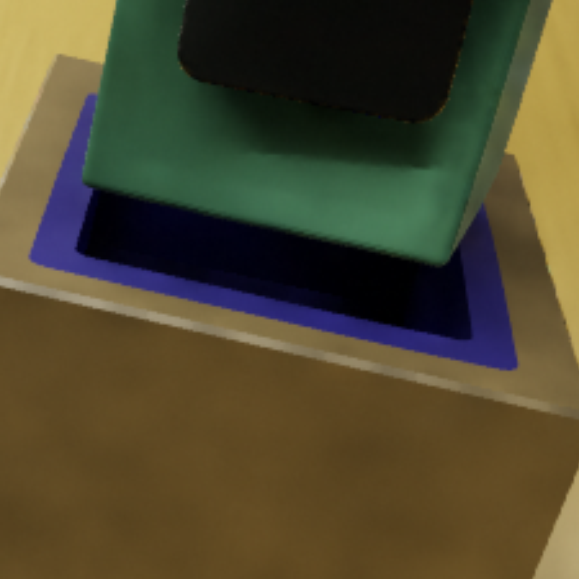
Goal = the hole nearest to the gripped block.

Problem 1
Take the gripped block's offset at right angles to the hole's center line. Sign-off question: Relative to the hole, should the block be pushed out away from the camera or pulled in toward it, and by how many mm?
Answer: In toward the camera, 1 mm
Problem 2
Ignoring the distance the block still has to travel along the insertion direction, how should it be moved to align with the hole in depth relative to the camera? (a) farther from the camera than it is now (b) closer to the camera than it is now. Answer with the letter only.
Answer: b
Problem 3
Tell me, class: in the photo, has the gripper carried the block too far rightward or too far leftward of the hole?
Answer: It has carried it too far rightward.
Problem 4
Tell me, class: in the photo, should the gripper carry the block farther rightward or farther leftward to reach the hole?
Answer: It should carry it farther leftward.
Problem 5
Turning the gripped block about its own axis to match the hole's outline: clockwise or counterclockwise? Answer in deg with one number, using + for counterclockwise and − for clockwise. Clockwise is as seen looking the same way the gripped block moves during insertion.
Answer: 14
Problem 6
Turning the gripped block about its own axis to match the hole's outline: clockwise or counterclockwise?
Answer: Counterclockwise
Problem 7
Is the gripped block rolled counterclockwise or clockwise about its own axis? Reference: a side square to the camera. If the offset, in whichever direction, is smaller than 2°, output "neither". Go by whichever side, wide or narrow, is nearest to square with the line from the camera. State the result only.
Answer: Clockwise
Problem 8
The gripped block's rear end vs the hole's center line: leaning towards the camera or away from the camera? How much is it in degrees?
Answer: Away, 4°
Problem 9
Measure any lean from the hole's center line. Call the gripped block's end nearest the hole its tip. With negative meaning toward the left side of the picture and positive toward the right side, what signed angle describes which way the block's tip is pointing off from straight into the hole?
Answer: +3°
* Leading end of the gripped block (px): (299, 184)
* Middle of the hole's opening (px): (278, 213)
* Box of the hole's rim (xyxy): [73, 107, 479, 346]
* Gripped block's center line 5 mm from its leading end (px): (310, 135)
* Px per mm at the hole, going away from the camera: 4.0
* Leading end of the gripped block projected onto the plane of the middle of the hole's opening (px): (291, 212)
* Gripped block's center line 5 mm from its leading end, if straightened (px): (313, 136)
